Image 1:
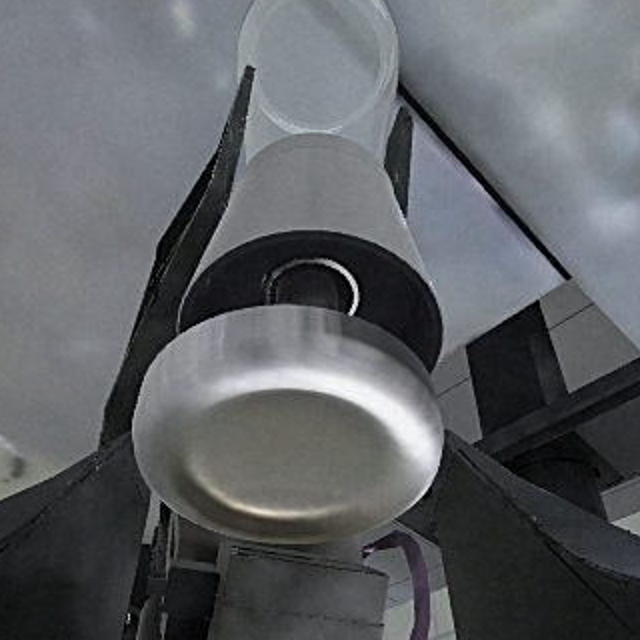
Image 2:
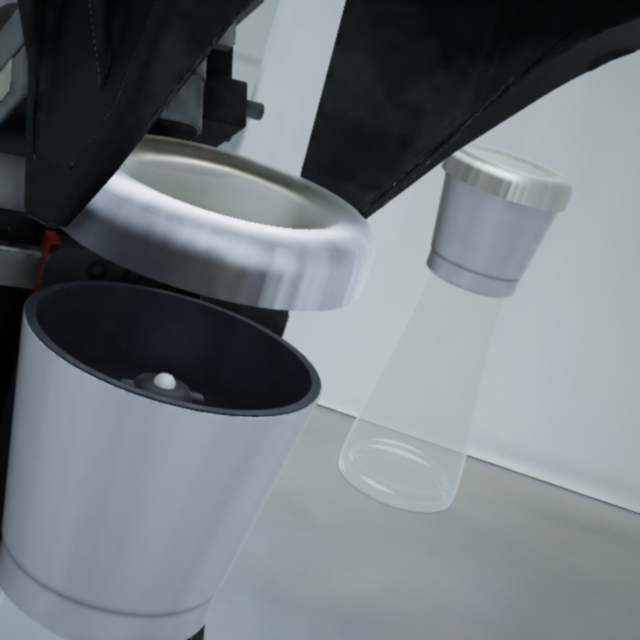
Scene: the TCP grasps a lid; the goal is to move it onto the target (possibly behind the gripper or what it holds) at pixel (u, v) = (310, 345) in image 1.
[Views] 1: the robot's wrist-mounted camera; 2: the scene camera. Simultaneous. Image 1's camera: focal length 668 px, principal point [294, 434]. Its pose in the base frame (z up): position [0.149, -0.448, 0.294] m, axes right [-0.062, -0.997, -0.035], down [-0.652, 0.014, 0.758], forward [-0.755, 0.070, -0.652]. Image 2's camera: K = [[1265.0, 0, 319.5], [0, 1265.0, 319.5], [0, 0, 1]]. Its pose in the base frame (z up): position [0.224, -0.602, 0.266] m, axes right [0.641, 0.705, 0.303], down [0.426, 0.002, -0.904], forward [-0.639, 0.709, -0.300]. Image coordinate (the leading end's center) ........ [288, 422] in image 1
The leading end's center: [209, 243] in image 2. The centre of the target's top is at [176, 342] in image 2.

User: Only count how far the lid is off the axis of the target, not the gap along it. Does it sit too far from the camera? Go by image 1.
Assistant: Yes.

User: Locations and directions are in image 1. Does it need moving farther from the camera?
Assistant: No.

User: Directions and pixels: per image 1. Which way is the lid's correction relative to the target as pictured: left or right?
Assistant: Right
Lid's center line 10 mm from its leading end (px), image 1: [287, 458]
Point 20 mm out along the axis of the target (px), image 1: [308, 408]
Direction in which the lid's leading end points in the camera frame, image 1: [0.02, -0.76, 0.65]
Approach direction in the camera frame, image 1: [0.04, -0.76, 0.65]
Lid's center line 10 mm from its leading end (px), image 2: [222, 197]
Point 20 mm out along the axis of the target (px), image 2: [204, 251]
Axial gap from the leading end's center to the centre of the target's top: 20 mm
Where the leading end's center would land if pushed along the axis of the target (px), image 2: [182, 333]
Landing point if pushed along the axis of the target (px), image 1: [291, 359]

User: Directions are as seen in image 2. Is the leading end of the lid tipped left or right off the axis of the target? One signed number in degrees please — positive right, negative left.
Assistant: 1

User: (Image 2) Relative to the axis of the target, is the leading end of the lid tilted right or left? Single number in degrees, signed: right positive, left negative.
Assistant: 1
